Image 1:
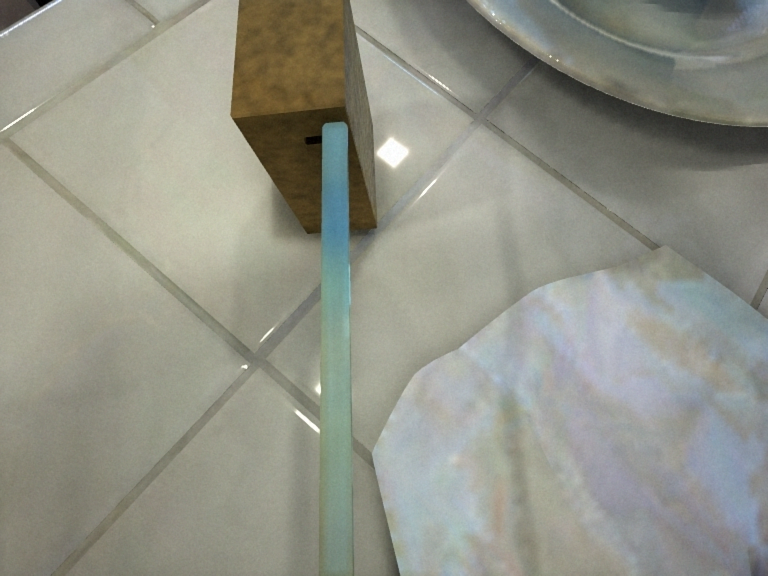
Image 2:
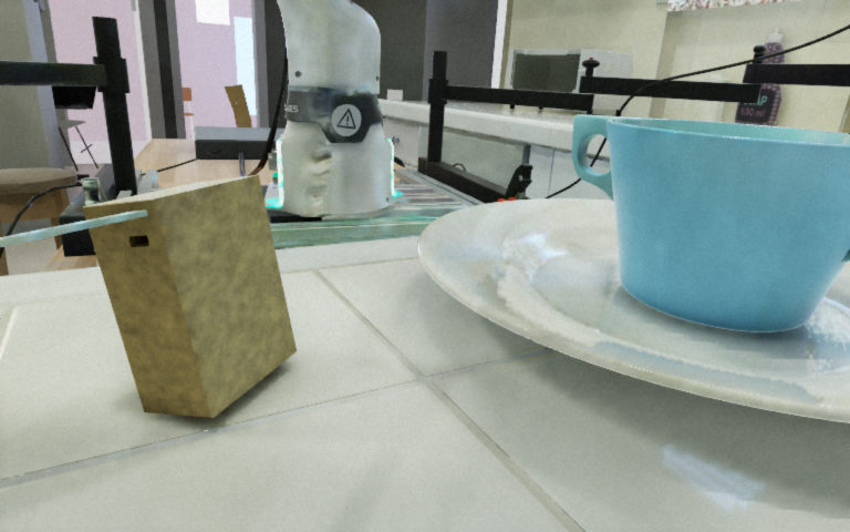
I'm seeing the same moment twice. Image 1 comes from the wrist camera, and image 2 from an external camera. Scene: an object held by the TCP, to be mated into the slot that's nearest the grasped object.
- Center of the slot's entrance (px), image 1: [317, 139]
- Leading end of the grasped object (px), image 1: [335, 124]
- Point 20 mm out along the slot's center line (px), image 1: [317, 228]
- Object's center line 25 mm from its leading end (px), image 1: [335, 245]
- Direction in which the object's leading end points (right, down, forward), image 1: [-0.04, -0.95, 0.31]
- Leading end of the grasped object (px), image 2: [140, 213]
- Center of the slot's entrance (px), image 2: [139, 241]
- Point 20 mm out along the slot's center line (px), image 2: [55, 267]
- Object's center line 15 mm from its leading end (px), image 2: [77, 228]
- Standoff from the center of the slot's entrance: 2 mm
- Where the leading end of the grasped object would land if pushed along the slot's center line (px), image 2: [147, 211]
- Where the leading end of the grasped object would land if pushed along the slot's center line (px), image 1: [334, 116]

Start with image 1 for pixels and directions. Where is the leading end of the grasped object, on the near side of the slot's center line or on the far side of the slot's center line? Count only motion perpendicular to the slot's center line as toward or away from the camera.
Near side

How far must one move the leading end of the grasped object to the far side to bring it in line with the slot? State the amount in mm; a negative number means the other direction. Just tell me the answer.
7

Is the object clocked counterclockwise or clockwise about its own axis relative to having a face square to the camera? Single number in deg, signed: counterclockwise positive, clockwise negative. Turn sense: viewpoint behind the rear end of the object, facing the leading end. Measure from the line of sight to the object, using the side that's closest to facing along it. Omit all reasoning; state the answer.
11.1

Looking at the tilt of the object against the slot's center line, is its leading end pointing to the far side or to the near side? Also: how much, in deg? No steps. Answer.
0.6 degrees to the far side

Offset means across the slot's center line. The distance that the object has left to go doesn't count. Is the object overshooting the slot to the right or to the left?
right

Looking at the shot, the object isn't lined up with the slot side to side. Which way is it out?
Right

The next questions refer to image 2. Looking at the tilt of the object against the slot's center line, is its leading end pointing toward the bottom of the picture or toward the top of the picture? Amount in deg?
0.8 degrees down

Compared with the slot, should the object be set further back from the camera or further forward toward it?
Further back
